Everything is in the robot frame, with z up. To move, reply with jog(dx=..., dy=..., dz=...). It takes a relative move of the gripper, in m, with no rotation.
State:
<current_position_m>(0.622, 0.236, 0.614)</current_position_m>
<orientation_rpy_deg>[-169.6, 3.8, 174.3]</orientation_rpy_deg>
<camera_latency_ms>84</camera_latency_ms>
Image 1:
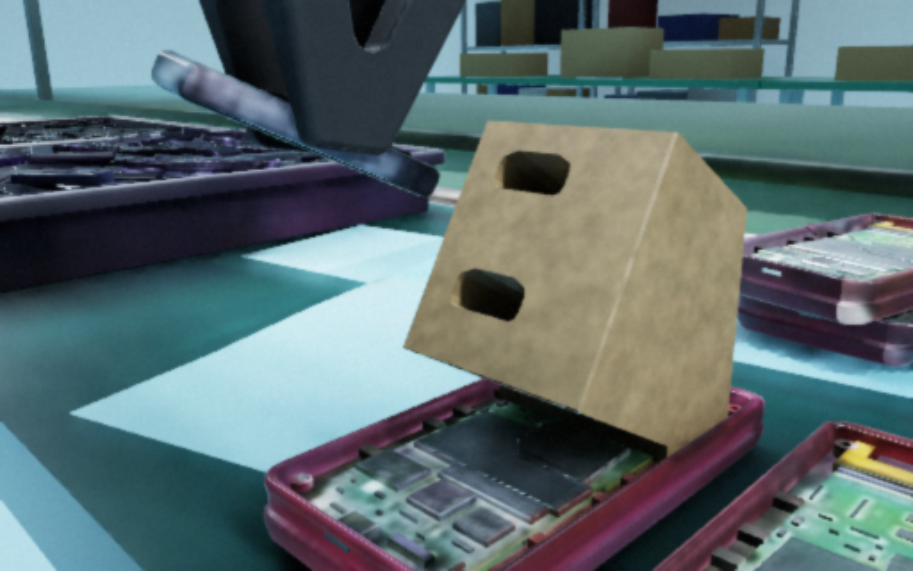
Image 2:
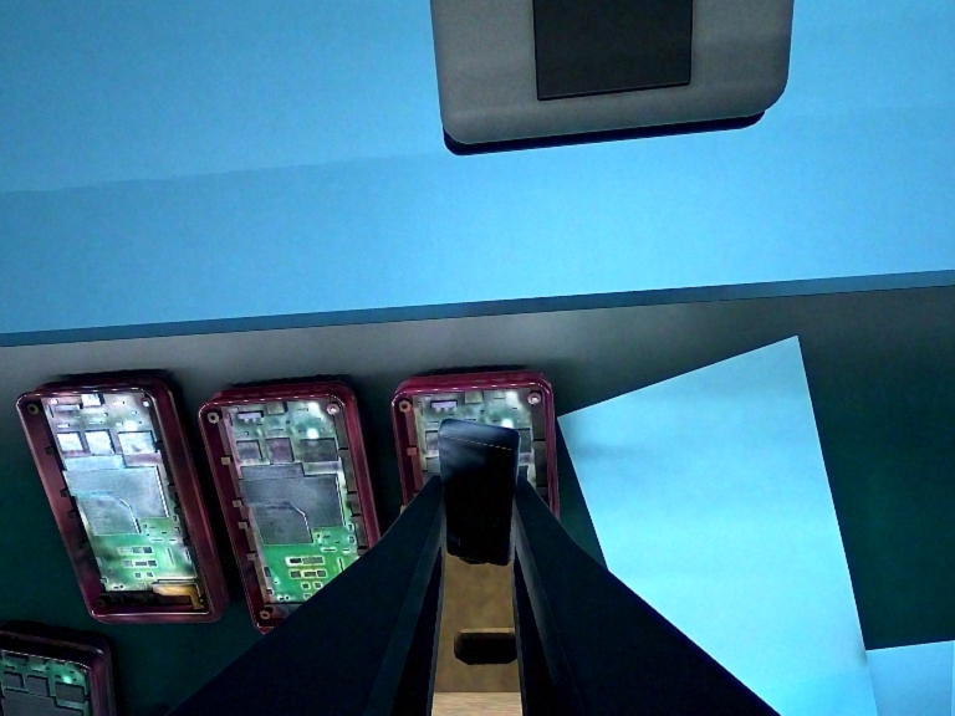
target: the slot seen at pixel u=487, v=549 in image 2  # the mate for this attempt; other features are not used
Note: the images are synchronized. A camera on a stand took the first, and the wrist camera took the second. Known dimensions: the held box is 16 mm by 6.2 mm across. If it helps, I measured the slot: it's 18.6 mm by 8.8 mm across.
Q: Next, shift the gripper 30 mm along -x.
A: jog(dx=-0.030, dy=0.000, dz=0.000)

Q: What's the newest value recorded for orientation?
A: [-169.6, 3.8, 174.3]
